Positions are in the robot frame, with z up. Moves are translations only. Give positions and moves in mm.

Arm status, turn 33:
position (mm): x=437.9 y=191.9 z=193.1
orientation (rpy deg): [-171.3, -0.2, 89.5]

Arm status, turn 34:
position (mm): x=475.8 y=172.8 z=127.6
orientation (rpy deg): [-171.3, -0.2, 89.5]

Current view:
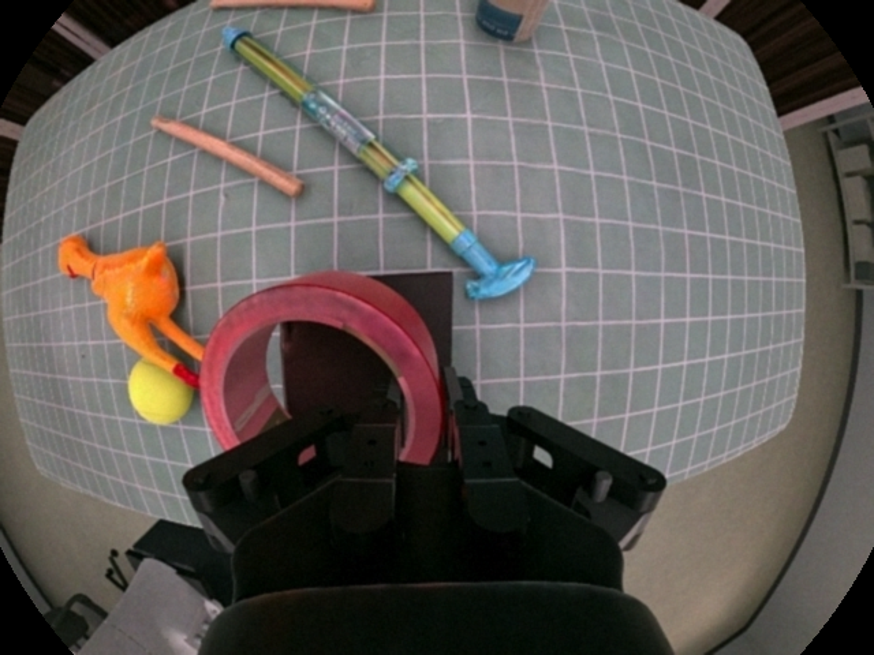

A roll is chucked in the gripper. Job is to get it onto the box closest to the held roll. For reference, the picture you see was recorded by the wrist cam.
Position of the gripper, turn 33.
x=437.9 y=191.9 z=193.1
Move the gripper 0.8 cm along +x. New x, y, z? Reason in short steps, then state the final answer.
Now at x=475.8 y=172.8 z=127.6
Move by x=8.0 y=0.0 z=0.0
x: 475.8 + 8.0 = 483.8
y: 172.8 + 0.0 = 172.8
z: 127.6 + 0.0 = 127.6
Answer: x=483.8 y=172.8 z=127.6
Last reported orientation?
[-171.3, -0.2, 89.5]
